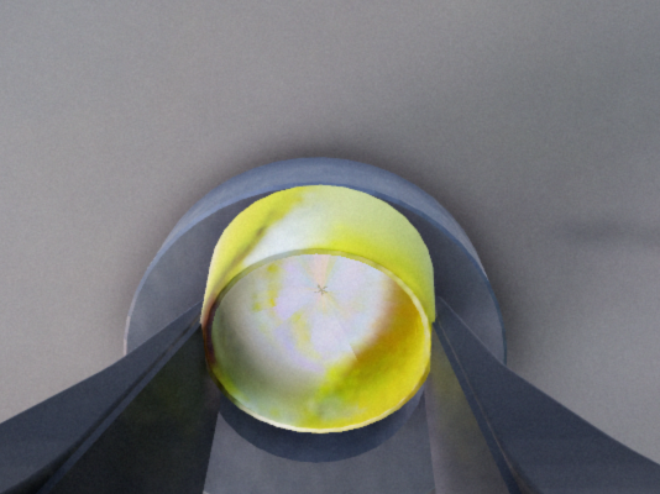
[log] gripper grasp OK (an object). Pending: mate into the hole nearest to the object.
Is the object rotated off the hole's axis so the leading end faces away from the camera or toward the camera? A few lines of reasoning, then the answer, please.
If it were straight, the object would be seen about 23° from end-on
It's seen about 34° from end-on
Its back end leans 34 - 23 = 11° away from the camera, so its leading end points toward the camera
Answer: toward
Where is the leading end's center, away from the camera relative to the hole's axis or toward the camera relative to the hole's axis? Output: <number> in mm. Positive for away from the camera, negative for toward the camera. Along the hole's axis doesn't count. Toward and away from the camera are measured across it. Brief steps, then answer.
Leading end at (322, 281), hole at (316, 367)
Gap along the axis ≈ 5.2 mm
Pushed straight in, it lands at (323, 270)
Its miss has a component of 97.8 px toward the camera
Scale that way ≈ 4.94 px/mm
Offset = 97.8 / 4.94 = 19.8 mm
Answer: -19.8
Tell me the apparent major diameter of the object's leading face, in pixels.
222 px
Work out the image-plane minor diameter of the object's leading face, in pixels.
184 px
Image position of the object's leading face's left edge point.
(210, 273)
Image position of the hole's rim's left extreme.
(204, 360)
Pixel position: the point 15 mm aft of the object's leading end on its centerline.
(318, 334)
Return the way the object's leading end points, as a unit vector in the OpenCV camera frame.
[-0.01, -0.49, 0.87]
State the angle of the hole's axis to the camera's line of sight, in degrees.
29 degrees
